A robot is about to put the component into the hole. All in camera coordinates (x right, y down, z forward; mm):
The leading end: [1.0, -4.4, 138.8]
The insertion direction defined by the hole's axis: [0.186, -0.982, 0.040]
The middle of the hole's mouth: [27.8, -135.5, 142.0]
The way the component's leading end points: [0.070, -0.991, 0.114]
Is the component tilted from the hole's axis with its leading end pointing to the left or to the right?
left
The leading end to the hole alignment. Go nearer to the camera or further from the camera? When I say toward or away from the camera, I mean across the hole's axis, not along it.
nearer
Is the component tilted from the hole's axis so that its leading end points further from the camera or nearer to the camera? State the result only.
further
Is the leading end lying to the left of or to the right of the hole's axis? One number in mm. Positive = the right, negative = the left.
-2
